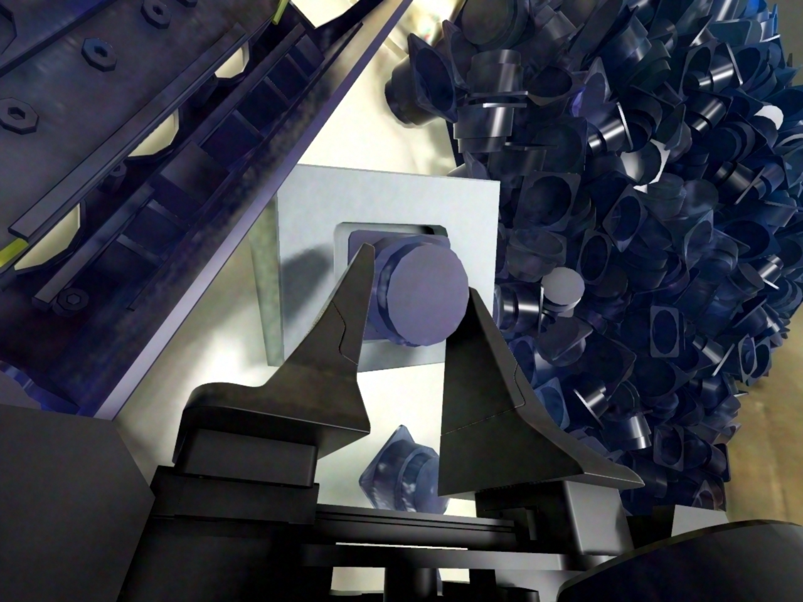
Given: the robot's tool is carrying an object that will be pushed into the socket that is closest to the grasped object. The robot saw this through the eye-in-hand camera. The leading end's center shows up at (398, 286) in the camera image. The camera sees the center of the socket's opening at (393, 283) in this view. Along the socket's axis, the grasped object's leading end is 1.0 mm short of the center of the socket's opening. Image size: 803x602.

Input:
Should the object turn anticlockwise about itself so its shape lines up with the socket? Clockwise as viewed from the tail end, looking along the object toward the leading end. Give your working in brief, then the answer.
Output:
Across its leading end, its midline runs from (396, 337) to (401, 232)
Matched to the socket, that would run from (398, 337) to (399, 232)
So it's rolled about 2° clockwise
So: Yes

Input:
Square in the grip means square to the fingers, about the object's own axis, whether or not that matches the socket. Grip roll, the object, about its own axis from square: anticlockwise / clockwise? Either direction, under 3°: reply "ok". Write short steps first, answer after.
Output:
Across its leading end, its midline runs from (396, 337) to (401, 232)
Square in the fingers, that would run from (380, 335) to (417, 236)
So it's rolled about 19° anticlockwise
So: Anticlockwise

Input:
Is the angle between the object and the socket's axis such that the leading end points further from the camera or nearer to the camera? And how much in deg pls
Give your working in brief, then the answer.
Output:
If it were straight, the object would be seen about 21° from end-on
It's seen about 22° from end-on
Its tail end leans 22 - 21 = 1° further from the camera, so its leading end points nearer to the camera
So: 1° nearer

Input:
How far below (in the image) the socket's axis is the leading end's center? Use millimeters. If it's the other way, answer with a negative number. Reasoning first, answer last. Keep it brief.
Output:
Leading end at (398, 286), socket at (393, 283)
Gap along the axis ≈ 1.0 mm
Pushed straight in, it lands at (398, 285)
Its miss has a component of 0.4 px toward the bottom of the picture
Scale that way ≈ 2.44 px/mm
Offset = 0.4 / 2.44 = 0.2 mm
So: 0.2

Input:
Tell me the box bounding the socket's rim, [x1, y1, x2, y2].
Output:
[333, 221, 448, 346]

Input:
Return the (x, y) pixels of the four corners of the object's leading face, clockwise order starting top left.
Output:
(348, 229), (448, 236), (441, 335), (345, 339)

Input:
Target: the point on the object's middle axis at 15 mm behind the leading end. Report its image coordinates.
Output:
(413, 290)
